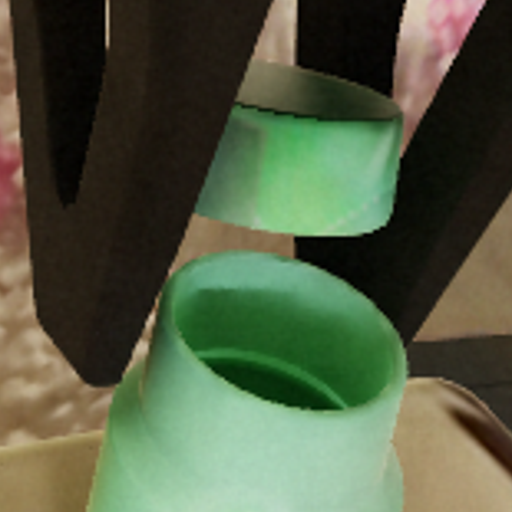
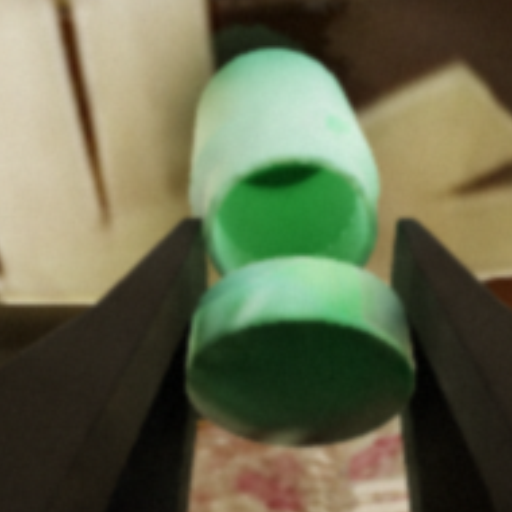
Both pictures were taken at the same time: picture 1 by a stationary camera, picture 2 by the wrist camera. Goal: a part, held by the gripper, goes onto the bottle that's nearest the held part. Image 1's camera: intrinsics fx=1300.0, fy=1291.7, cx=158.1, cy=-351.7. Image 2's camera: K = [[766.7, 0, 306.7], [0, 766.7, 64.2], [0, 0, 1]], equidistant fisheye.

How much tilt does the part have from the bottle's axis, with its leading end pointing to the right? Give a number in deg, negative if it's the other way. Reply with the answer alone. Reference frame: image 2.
7
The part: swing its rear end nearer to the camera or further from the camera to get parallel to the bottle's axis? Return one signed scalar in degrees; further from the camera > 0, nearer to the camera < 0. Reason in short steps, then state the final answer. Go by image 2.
Leading end at [299, 328]
10 mm back along its center line: [300, 386]
If it were straight, that would be at [307, 373]
The difference has a component of 13.8 px further from the camera
At about 5.83 px/mm, that's 13.8 / 5.83 = 2.4 mm
Its rear end leans asin(2.4 / 10) = 14° that way, so its leading end points nearer to the camera
Final answer: -14
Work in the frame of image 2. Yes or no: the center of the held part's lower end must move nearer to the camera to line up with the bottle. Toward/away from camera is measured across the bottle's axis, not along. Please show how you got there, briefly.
Image 2: leading end at [299, 328], bottle at [292, 235]
Image 1: leading end at [248, 188], bottle at [283, 325]
Let g be the gap along the axis, d the offset away from image 2's camera, and s the offset to the right in image 2
s ≈ -1.1 mm
In image 2 it looks 13.0 mm out along the axis: 0.49 g + 0.87 d + 0.01 s = 13.0
In image 1 it looks 11.3 mm out along the axis: 0.84 g + 0.38 d - 0.39 s = 11.3
Solving: g = 8.3 mm, d = 10.3 mm
Final answer: yes
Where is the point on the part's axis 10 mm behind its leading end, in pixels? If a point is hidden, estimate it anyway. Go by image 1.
[263, 91]
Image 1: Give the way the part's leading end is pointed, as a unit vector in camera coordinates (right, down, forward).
[-0.17, 0.98, -0.14]
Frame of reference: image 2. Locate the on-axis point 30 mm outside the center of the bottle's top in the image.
[315, 368]
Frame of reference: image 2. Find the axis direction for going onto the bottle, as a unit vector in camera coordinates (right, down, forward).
[-0.10, -0.28, 0.95]
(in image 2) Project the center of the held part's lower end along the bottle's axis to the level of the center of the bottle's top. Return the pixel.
[294, 295]
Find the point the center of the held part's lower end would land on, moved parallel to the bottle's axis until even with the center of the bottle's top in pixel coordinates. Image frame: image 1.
[232, 260]
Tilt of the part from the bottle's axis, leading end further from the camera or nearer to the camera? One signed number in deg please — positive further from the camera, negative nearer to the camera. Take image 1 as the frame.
-15
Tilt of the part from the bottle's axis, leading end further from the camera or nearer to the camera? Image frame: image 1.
nearer
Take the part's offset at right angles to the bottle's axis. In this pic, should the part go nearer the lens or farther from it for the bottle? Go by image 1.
Nearer
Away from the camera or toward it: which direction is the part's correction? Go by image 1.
Toward the camera.
